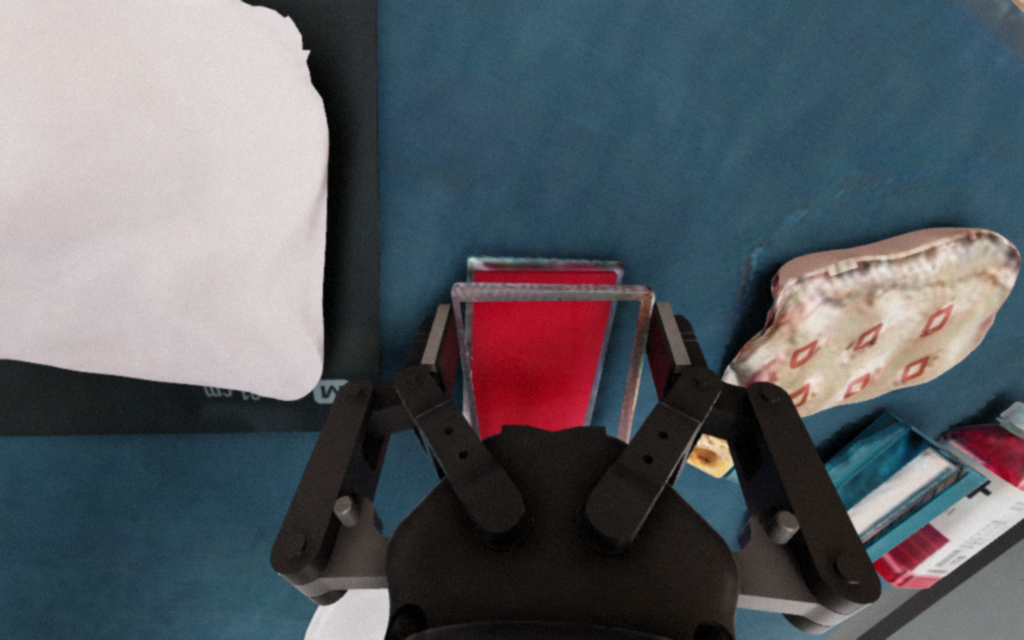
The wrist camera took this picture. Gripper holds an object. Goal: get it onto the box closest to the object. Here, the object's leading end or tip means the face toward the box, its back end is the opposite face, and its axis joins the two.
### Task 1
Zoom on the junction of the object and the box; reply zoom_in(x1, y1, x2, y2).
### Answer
zoom_in(270, 110, 740, 580)
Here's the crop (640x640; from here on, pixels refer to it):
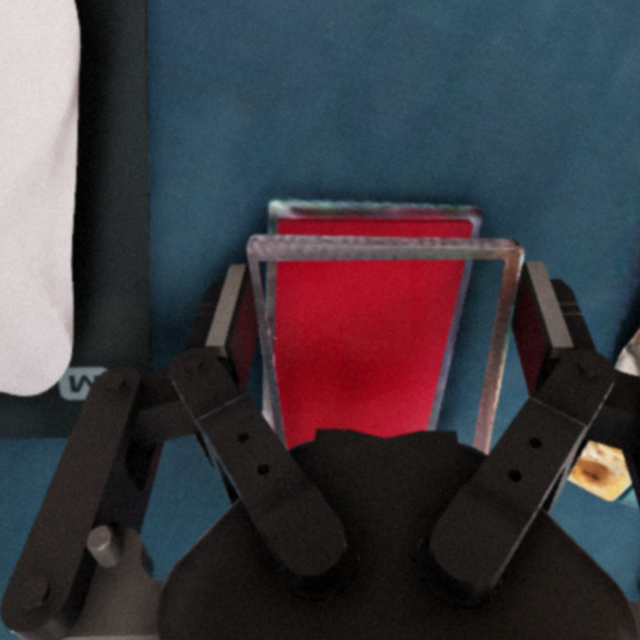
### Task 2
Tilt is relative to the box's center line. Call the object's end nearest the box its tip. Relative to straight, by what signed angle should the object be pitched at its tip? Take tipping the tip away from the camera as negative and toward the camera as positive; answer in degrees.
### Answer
-2°
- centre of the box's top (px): (362, 353)
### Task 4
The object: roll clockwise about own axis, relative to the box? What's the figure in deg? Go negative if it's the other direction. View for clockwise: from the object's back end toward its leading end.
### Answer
-8
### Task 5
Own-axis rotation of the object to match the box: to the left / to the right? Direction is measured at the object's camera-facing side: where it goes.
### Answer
right
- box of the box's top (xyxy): [268, 220, 474, 462]
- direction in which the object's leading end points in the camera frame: [0.05, -0.58, 0.81]
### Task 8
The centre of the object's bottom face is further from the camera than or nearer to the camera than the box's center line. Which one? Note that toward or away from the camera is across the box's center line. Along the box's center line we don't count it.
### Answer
nearer
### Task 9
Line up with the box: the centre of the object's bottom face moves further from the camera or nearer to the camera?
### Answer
further
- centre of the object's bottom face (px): (382, 389)
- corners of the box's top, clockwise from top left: (278, 220), (474, 222), (423, 450), (268, 462)
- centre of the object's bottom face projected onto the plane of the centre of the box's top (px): (364, 345)
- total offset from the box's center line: 3.7 mm
